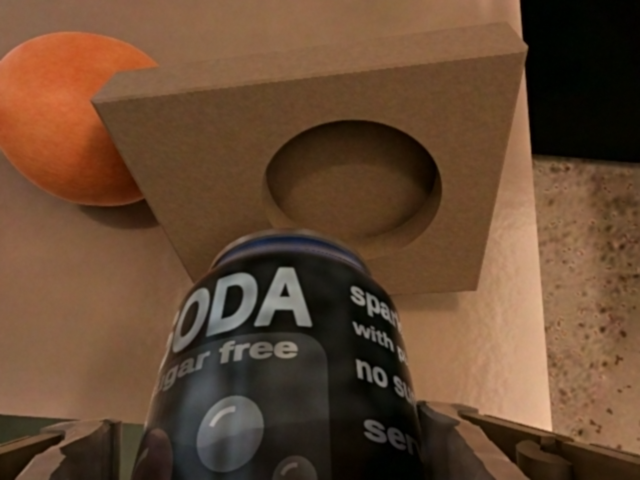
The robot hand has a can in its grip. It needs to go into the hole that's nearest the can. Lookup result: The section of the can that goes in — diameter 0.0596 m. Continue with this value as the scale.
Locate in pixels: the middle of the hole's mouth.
(350, 201)
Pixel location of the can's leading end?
(291, 288)
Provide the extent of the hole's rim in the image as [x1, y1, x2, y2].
[261, 119, 441, 260]
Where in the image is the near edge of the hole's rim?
(359, 119)
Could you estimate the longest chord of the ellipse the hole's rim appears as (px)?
181 px
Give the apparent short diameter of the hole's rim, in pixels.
141 px
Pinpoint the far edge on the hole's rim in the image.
(343, 260)
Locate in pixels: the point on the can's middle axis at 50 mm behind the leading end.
(284, 446)
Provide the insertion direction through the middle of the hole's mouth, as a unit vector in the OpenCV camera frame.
[0.04, -0.71, 0.70]
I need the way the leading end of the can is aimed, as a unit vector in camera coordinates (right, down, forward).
[-0.02, -0.68, 0.74]
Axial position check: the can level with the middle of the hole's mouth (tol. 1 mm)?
No
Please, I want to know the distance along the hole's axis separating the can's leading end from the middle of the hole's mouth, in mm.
23.6 mm
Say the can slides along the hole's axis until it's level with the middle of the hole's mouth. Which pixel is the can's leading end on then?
(297, 238)
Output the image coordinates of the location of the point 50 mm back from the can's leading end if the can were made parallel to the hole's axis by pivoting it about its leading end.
(272, 449)
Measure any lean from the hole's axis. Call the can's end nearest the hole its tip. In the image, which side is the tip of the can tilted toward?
Left
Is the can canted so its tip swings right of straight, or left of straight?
Left
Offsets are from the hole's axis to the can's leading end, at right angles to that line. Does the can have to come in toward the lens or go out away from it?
in
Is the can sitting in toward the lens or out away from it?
out
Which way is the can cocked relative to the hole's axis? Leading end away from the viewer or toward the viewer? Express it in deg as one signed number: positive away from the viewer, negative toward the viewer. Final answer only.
3
